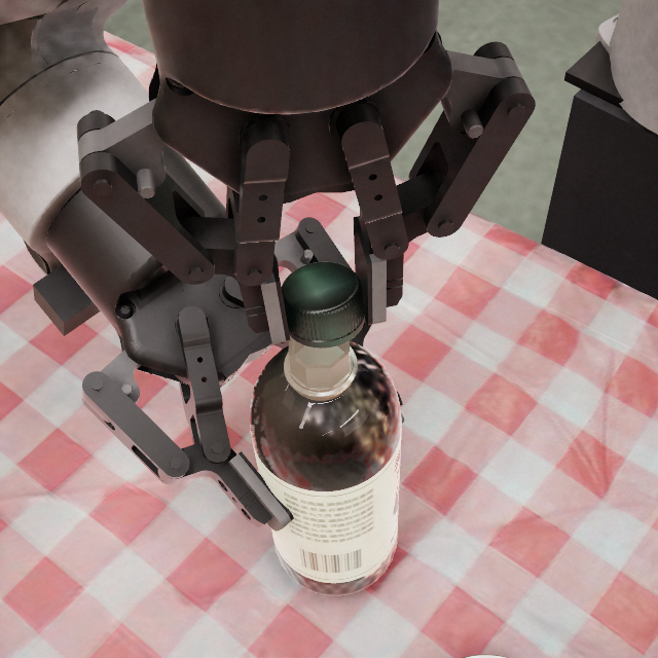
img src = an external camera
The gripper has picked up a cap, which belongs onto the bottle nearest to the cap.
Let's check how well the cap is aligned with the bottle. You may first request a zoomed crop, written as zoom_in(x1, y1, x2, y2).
zoom_in(250, 270, 390, 410)
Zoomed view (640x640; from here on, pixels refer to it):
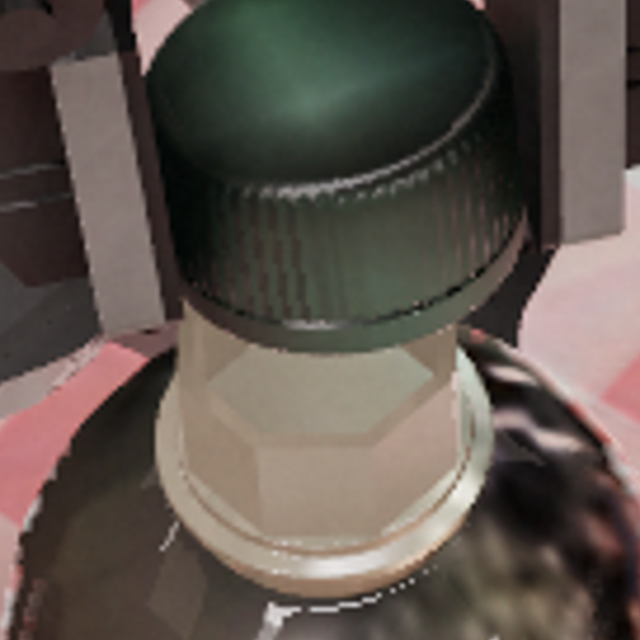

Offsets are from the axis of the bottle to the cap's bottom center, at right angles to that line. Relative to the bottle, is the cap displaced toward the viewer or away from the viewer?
Away from the viewer

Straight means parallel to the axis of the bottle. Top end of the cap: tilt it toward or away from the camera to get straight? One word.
toward

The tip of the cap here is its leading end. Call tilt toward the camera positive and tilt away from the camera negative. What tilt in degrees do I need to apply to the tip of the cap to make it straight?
-11°
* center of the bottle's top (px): (316, 333)
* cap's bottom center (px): (345, 229)
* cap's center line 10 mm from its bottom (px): (333, 138)
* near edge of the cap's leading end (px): (353, 357)
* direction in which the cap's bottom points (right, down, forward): [0.09, 0.72, 0.69]
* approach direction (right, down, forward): [0.04, 0.58, 0.82]
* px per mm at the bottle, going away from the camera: 10.0
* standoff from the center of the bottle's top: 8.0 mm
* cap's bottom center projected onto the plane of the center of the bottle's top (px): (348, 285)
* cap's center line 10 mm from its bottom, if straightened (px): (340, 156)
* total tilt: 12°
